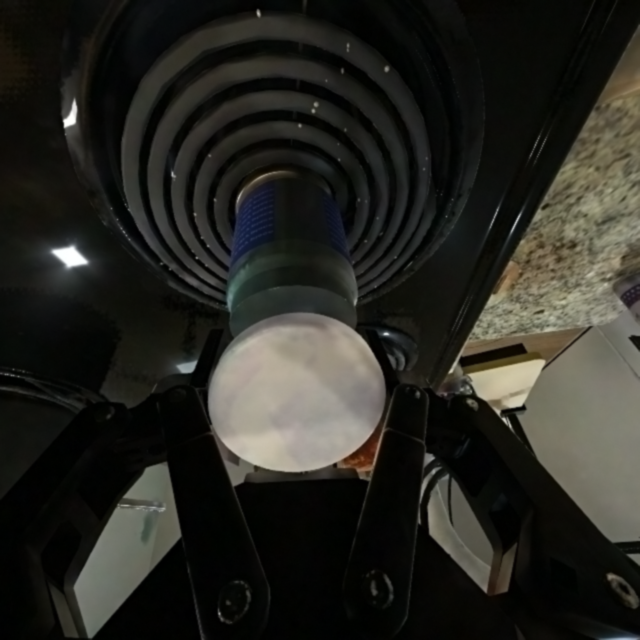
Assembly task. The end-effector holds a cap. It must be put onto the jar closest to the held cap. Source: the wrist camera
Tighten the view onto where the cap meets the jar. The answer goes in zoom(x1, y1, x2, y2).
zoom(110, 200, 390, 480)
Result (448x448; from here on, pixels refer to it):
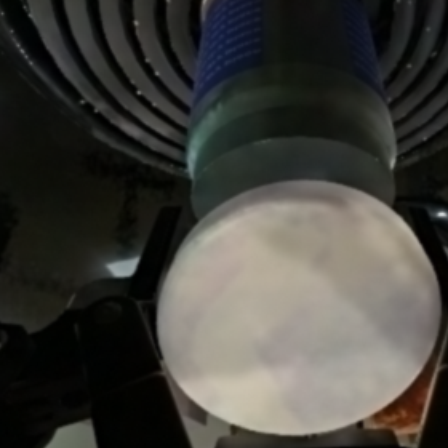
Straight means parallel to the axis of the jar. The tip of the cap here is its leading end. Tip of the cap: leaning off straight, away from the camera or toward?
Away
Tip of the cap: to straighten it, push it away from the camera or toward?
Toward
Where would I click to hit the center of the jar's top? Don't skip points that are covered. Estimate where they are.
(295, 206)
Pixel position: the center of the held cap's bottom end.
(301, 302)
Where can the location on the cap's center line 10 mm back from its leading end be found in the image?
(301, 326)
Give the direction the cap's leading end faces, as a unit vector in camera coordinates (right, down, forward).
[-0.08, -0.35, 0.93]
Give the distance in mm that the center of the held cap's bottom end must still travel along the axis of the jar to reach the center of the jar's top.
29.8 mm
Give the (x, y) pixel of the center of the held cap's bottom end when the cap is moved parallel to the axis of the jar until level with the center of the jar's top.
(297, 205)
